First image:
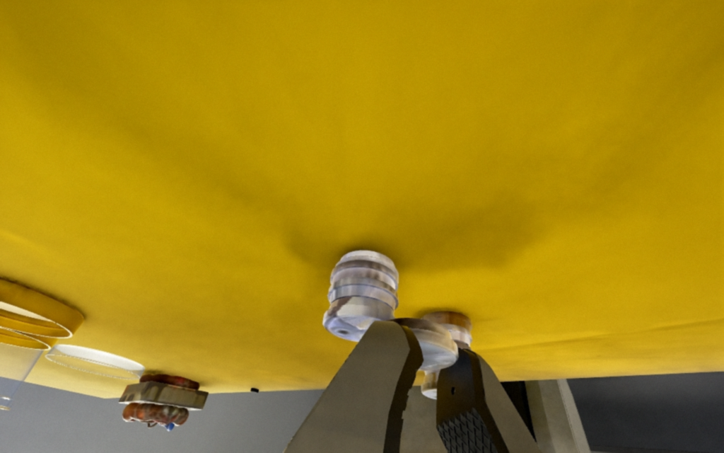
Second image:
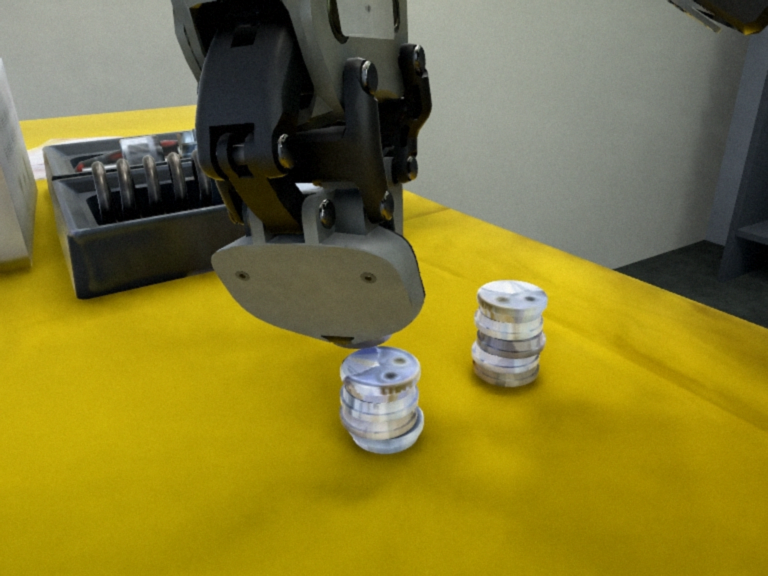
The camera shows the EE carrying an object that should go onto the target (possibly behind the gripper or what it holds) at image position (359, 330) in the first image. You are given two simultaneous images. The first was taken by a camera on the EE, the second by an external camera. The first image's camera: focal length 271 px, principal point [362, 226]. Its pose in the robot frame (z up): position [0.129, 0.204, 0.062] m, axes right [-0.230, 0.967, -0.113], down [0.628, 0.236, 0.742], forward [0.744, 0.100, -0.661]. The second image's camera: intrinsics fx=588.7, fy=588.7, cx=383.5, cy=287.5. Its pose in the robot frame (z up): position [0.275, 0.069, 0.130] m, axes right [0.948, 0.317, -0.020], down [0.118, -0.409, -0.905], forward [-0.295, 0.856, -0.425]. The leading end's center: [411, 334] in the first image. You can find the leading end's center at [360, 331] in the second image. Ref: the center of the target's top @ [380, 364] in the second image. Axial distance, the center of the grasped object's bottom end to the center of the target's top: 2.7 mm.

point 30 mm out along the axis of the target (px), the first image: [346, 441]
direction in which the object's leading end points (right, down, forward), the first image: [0.12, -0.72, 0.68]
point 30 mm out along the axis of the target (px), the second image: [378, 280]
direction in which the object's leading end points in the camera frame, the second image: [0.04, 0.90, 0.43]
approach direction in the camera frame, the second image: [0.02, 0.91, 0.42]
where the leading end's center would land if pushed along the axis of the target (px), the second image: [360, 338]
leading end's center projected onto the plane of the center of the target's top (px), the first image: [411, 326]

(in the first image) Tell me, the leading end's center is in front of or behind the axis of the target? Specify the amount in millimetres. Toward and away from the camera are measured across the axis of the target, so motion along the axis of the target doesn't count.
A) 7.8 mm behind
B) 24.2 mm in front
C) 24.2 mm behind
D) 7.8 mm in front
D

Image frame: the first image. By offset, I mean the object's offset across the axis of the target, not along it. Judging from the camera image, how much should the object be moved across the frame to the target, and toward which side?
16.9 mm toward the left

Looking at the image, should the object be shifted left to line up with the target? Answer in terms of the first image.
Yes

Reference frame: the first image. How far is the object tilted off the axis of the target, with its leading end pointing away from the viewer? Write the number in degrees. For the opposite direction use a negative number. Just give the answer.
+1

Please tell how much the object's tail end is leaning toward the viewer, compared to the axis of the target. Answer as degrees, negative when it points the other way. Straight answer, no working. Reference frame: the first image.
+1
